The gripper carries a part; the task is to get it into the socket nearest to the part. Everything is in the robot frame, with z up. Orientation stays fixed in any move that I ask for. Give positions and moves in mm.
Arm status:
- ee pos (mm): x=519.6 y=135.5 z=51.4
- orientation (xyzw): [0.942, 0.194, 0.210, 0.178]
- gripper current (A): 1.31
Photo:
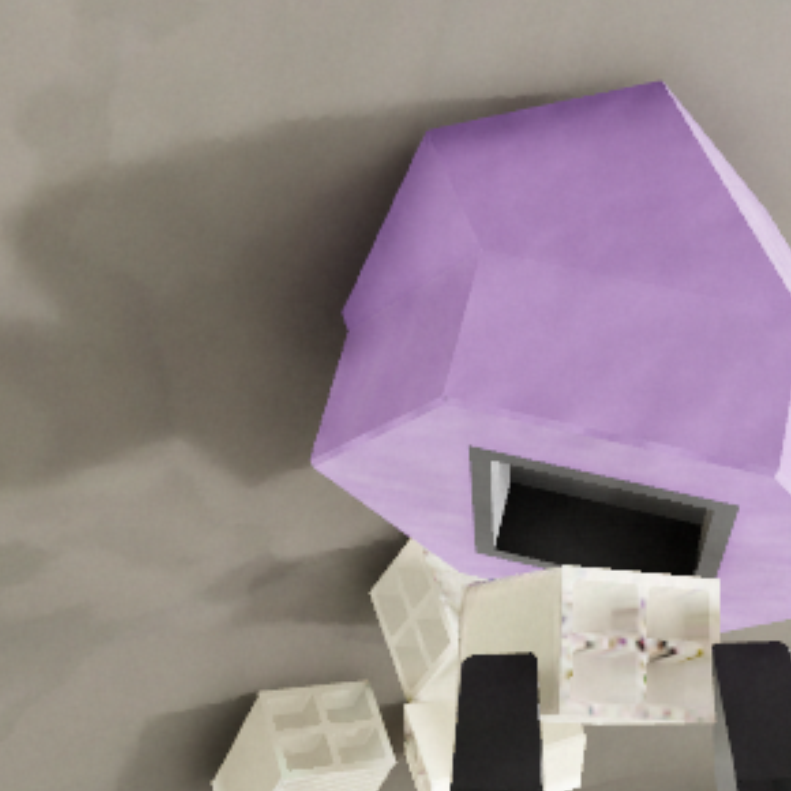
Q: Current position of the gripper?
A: x=519.6 y=135.5 z=51.4
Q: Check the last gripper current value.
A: 1.31 A
